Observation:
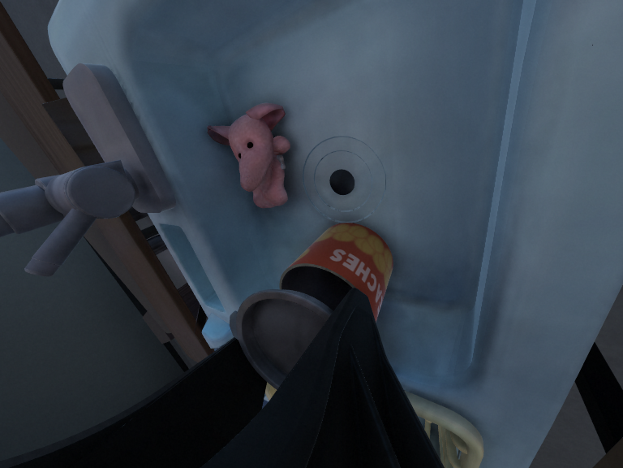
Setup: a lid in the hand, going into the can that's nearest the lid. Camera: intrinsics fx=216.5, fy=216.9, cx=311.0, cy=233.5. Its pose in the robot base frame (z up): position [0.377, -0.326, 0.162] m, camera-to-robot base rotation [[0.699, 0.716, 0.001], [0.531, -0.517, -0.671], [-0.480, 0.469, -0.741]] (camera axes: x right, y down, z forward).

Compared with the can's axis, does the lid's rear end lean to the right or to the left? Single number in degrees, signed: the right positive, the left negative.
1
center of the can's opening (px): (322, 306)
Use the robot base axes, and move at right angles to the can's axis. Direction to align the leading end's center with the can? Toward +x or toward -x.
+x
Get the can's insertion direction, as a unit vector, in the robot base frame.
[0.00, 0.00, -1.00]
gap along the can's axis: 25.8 mm
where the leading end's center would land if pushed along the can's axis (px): (322, 303)
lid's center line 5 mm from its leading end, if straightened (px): (294, 348)
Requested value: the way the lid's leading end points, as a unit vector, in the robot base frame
[0.05, -0.20, -0.98]
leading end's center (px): (299, 339)
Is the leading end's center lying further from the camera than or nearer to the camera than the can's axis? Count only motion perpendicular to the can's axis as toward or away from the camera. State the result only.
nearer
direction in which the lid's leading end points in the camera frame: [0.40, -0.32, 0.86]
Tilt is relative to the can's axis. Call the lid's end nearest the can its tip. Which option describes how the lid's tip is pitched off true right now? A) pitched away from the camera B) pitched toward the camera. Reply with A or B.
A
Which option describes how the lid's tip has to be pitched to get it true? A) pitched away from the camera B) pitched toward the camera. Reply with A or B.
B
